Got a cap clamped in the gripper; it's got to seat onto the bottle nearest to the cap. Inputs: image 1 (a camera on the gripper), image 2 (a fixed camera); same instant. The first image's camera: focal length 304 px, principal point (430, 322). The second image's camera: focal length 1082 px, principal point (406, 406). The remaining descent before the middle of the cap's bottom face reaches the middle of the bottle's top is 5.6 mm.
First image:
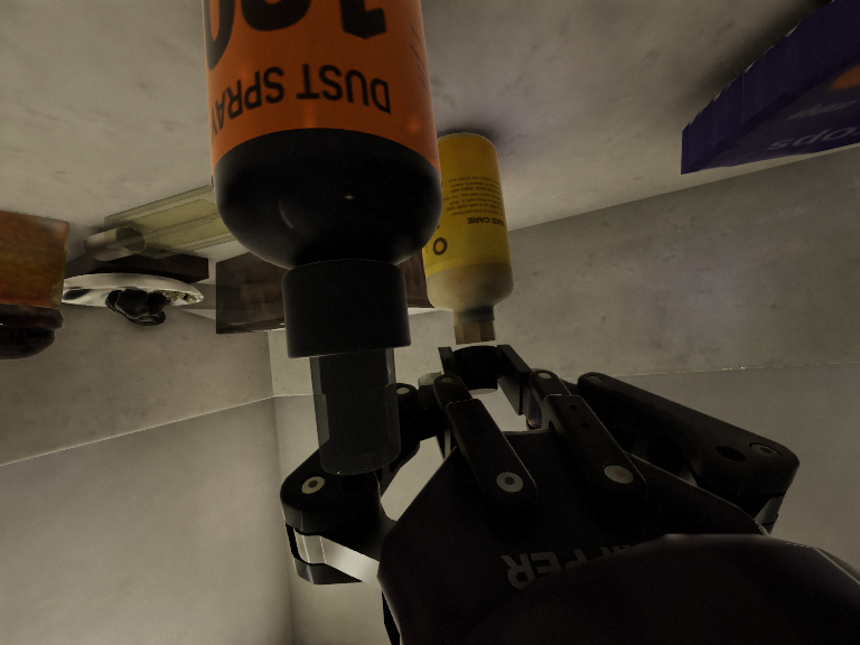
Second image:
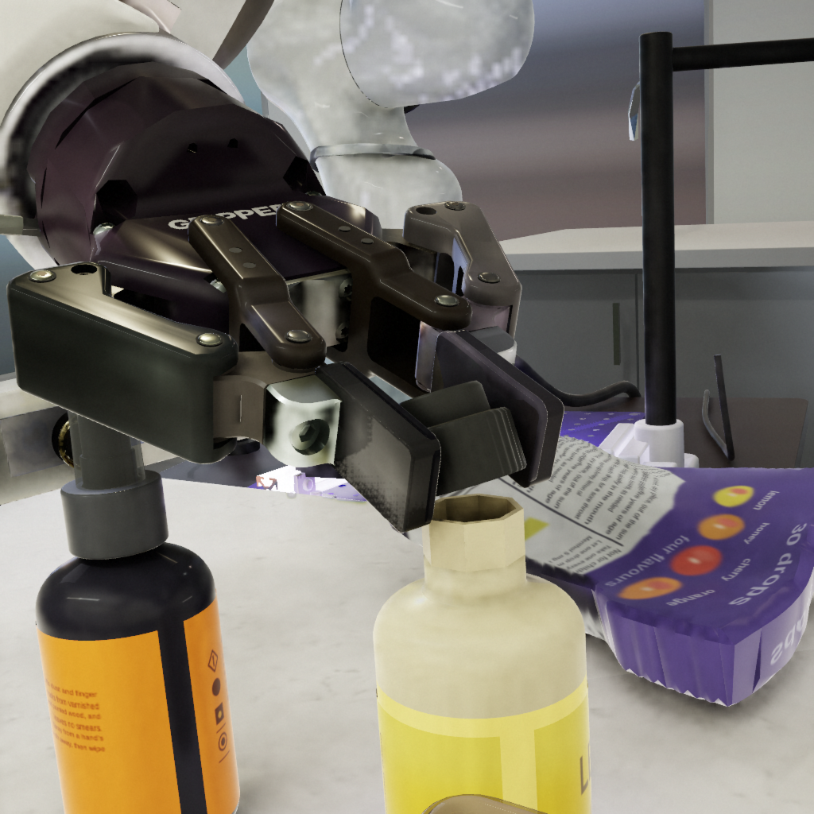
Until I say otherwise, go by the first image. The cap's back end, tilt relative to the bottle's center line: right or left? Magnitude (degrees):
0°

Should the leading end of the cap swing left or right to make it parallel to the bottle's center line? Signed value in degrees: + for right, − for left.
0

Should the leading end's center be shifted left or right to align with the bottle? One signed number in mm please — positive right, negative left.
+2

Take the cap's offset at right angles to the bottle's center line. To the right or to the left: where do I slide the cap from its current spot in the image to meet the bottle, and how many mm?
To the right, 2 mm

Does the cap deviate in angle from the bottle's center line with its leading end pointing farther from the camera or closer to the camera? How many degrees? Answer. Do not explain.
Farther, 19°

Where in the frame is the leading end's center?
(474, 353)

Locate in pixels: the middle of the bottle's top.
(476, 342)

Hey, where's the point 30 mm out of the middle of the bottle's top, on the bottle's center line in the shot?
(483, 398)

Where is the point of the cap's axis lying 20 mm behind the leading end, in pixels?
(479, 390)

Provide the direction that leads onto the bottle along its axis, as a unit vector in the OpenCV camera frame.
[-0.12, -0.99, 0.06]

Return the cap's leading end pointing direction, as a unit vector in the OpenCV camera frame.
[-0.07, -0.92, 0.38]

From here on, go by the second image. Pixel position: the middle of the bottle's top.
(471, 508)

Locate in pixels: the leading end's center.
(465, 485)

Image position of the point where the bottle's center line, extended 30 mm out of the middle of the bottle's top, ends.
(464, 370)

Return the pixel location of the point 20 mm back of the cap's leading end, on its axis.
(438, 394)

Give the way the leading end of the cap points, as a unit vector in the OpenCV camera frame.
[0.29, 0.96, -0.04]

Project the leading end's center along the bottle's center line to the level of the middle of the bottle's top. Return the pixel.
(466, 510)

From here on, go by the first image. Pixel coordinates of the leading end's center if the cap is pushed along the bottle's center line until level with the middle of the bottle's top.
(473, 342)

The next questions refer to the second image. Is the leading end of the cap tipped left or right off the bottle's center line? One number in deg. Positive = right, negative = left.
+14
